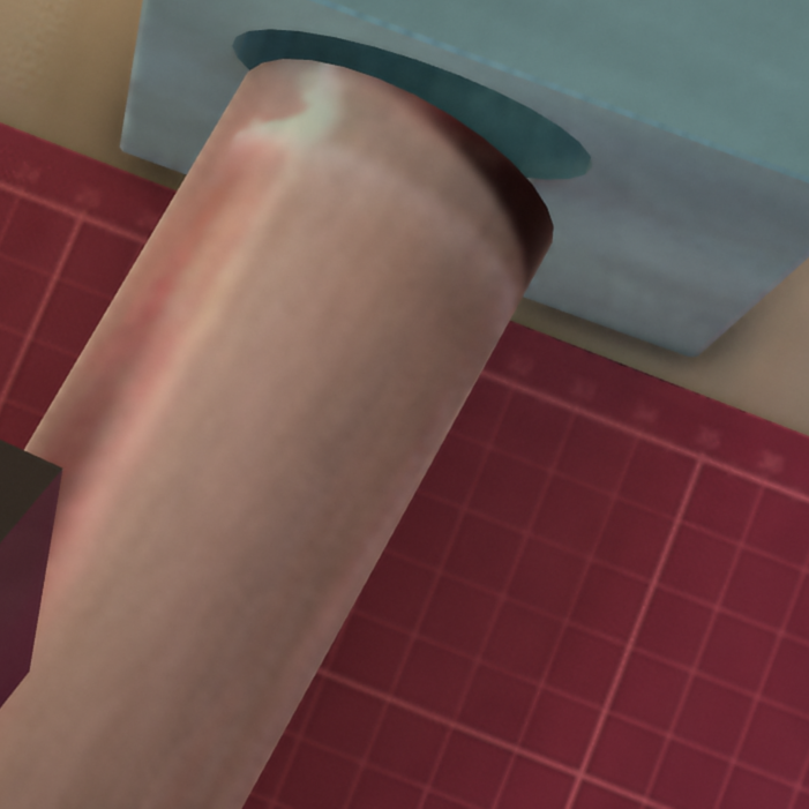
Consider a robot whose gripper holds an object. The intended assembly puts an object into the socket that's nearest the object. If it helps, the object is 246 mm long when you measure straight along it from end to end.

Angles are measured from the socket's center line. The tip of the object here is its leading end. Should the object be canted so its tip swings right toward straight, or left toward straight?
Left
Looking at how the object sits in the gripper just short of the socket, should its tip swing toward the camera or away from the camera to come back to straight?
Its tip should swing 12° toward the camera.
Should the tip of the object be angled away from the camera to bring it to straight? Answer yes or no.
no
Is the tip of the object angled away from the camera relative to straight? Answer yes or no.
yes
